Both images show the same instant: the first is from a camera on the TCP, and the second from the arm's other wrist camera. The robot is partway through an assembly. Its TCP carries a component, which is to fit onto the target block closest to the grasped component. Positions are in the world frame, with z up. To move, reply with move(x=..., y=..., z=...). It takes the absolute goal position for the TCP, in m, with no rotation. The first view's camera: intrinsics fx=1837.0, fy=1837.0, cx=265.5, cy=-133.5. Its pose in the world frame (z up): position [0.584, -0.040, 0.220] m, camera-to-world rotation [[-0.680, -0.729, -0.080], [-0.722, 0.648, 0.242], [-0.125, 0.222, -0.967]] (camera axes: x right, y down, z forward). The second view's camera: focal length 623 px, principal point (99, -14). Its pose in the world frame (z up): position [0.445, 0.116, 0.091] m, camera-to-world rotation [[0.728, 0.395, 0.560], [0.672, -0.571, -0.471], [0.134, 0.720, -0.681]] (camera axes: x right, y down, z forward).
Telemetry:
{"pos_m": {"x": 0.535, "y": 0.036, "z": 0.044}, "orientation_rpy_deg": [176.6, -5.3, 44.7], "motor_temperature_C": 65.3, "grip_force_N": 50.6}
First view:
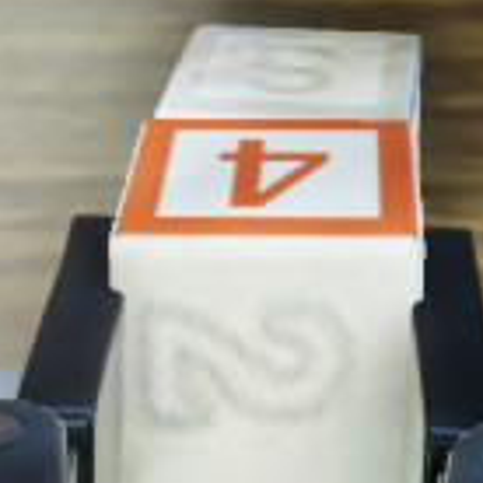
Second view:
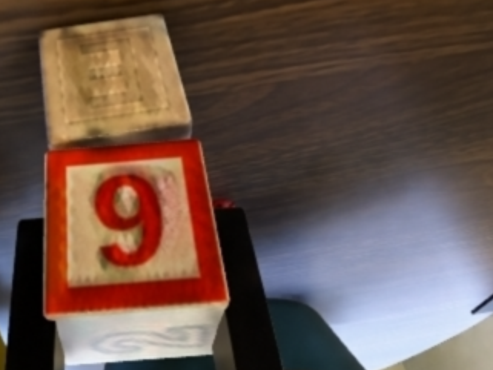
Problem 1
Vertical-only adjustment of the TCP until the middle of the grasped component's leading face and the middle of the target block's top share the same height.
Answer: move(x=0.535, y=0.036, z=0.042)
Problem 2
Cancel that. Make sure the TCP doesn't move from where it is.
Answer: move(x=0.535, y=0.036, z=0.044)
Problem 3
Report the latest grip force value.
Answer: 50.6 N
